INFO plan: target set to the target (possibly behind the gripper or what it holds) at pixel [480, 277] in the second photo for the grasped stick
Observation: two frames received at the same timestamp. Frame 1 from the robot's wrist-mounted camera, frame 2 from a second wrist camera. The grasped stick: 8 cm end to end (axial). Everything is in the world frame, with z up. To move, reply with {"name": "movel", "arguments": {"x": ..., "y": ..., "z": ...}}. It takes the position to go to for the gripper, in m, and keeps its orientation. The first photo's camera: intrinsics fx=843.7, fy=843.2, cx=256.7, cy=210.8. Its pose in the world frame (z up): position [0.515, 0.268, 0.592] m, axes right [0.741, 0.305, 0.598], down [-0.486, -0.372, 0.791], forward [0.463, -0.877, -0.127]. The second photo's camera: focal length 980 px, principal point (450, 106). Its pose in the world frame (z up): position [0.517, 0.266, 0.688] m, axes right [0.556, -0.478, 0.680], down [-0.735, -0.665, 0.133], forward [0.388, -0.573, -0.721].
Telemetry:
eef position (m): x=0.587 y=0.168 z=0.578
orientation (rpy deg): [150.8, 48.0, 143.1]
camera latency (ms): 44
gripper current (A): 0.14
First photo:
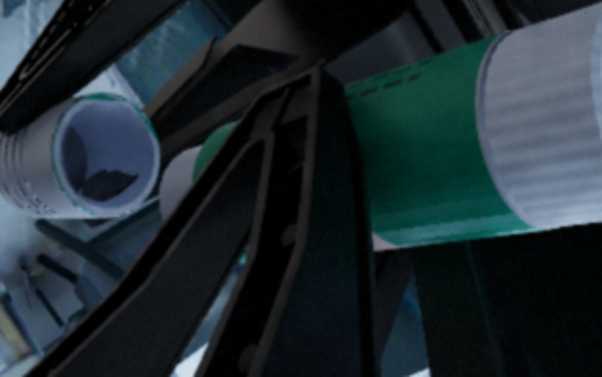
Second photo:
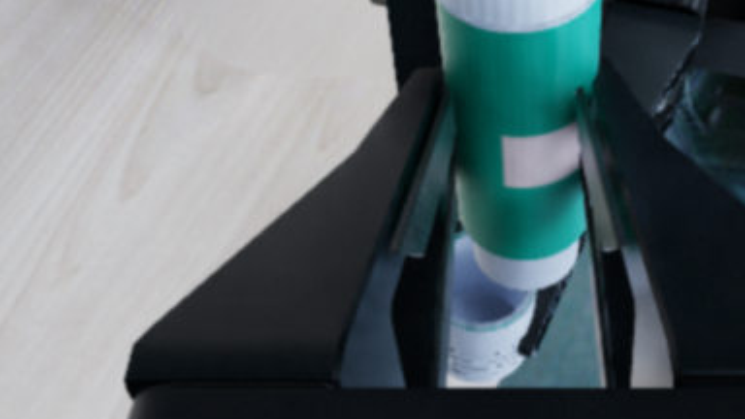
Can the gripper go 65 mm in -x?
{"name": "movel", "arguments": {"x": 0.522, "y": 0.168, "z": 0.578}}
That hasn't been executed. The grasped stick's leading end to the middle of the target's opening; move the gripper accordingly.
{"name": "movel", "arguments": {"x": 0.584, "y": 0.151, "z": 0.556}}
